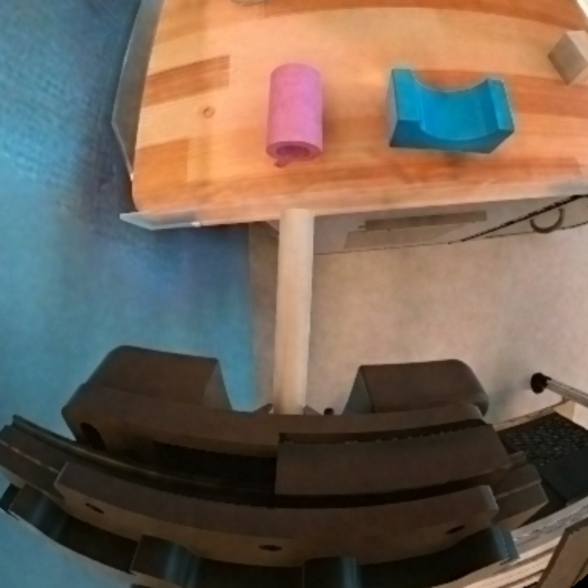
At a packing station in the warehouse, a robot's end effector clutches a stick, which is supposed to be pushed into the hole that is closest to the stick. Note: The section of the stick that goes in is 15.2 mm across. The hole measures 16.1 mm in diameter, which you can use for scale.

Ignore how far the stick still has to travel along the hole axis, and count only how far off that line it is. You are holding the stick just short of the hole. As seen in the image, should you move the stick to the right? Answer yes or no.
No
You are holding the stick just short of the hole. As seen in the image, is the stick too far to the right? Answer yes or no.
Yes
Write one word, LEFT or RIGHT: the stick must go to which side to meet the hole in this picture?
LEFT
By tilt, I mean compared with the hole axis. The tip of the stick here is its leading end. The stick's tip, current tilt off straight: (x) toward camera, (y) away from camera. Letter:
x
